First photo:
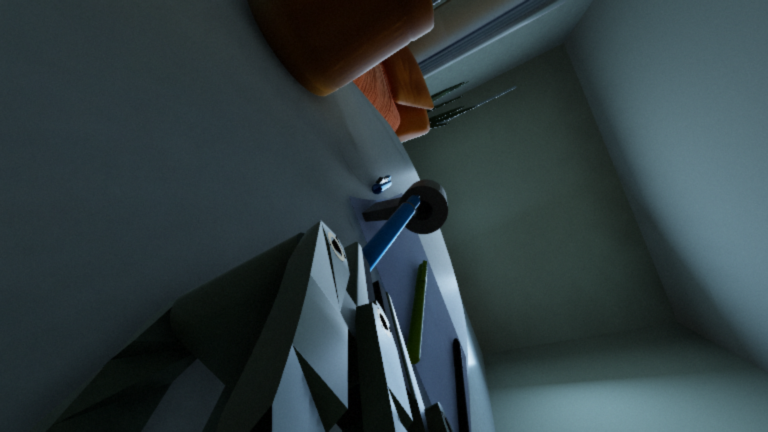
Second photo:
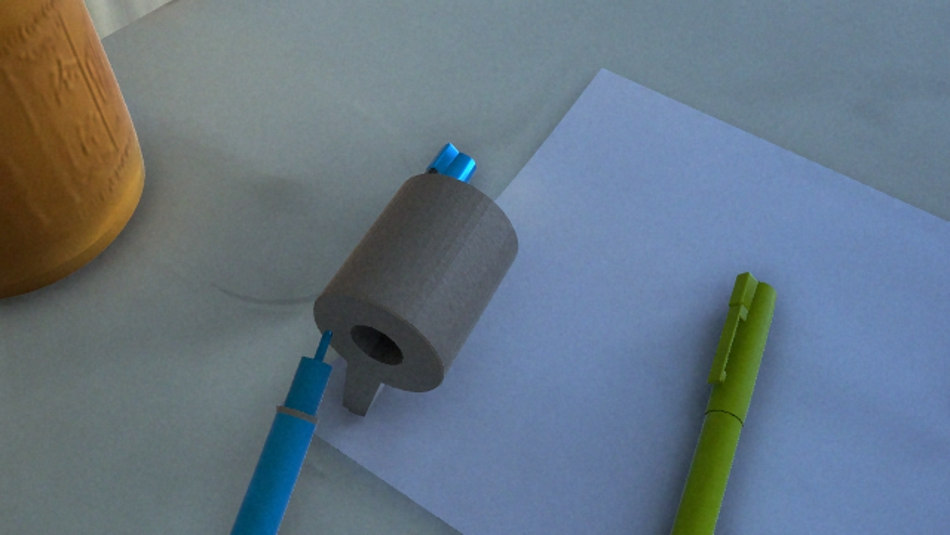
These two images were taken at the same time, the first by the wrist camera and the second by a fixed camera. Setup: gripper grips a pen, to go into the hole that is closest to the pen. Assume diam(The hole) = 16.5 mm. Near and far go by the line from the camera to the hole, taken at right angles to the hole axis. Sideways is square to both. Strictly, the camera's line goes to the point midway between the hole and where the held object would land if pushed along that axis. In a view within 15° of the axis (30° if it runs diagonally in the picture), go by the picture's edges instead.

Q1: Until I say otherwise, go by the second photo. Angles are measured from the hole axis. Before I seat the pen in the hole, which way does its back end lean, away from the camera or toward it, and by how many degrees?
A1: Away from the camera, by 15 degrees.
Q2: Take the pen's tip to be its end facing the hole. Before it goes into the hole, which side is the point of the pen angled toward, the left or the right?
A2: It's angled toward the left.
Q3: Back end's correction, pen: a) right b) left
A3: b
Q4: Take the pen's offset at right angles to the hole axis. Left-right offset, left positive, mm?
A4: 13 mm
